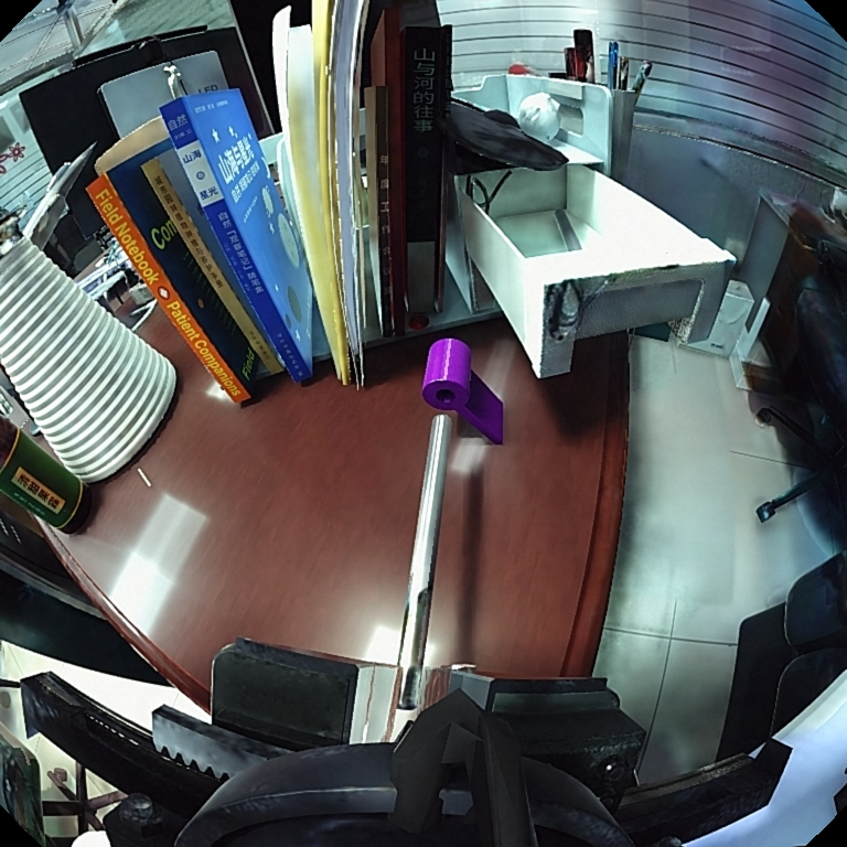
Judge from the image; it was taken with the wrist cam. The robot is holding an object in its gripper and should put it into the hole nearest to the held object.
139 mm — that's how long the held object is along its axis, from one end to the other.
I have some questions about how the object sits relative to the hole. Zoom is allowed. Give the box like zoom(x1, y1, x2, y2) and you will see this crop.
zoom(350, 360, 510, 520)
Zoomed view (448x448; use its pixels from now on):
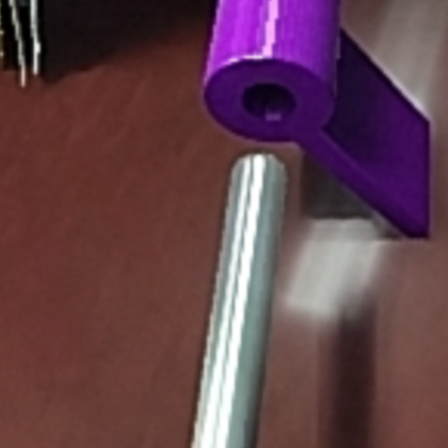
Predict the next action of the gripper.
Shift the object 4.0 mm away from the camera. Then push it straight in.
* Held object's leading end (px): (260,163)
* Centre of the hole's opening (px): (268,102)
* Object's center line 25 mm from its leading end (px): (246,276)
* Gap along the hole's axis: 18.6 mm
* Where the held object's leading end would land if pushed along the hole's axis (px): (270,88)
